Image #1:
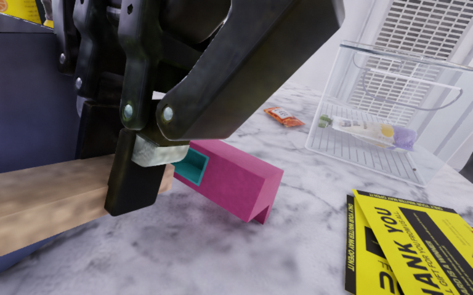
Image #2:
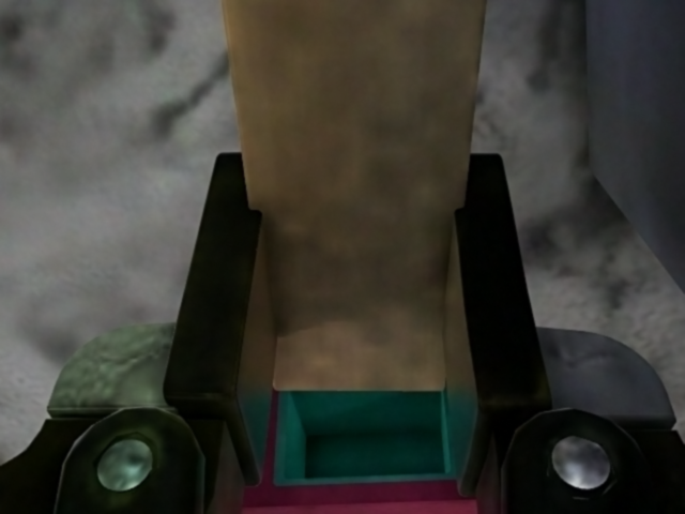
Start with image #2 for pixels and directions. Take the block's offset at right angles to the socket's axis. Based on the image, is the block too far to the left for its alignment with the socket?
No
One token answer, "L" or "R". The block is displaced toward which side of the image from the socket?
R
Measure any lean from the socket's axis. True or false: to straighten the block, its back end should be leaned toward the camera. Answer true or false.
true
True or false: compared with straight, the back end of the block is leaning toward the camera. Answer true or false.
false
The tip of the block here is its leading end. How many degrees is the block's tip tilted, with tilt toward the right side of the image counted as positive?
-6.1°
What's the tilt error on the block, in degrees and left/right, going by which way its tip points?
6.1° left
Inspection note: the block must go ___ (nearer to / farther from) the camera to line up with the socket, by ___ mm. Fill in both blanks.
Nearer to, 2.4 mm
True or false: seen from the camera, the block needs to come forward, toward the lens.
True
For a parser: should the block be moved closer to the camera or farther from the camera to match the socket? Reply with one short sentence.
It should be moved closer to the camera.
